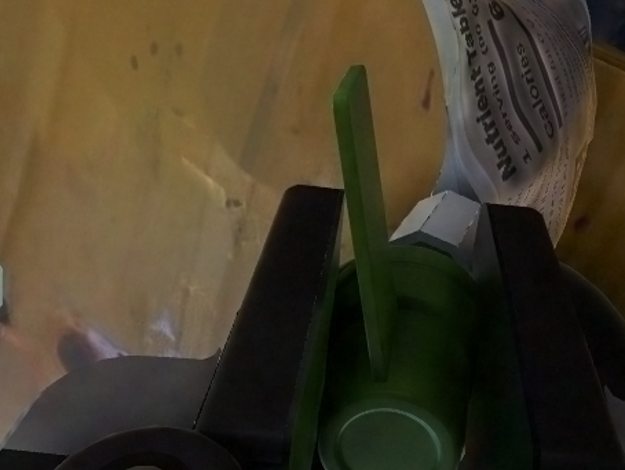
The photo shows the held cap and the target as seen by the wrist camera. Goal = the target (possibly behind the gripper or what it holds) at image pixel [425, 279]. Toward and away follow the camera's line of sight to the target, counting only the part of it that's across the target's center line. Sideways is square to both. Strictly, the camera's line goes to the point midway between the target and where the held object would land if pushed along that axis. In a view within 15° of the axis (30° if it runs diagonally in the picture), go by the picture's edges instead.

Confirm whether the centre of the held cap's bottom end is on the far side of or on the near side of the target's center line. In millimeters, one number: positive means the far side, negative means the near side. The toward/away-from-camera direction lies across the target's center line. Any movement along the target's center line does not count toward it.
2.2
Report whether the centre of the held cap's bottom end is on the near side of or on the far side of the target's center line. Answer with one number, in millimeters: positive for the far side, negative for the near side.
2.2
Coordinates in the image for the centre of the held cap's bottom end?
x=407, y=312
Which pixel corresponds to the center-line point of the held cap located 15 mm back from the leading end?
x=392, y=410
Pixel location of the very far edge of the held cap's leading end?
x=374, y=370
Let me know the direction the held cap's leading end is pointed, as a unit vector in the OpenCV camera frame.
[0.09, -0.29, 0.95]
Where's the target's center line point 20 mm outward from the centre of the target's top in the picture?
x=360, y=387
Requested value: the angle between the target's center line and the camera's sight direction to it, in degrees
35°
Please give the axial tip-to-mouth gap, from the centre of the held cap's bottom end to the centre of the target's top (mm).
4.2 mm
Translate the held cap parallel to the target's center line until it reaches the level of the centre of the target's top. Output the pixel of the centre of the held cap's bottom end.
x=418, y=293
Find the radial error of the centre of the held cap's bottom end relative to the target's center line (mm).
2.2 mm
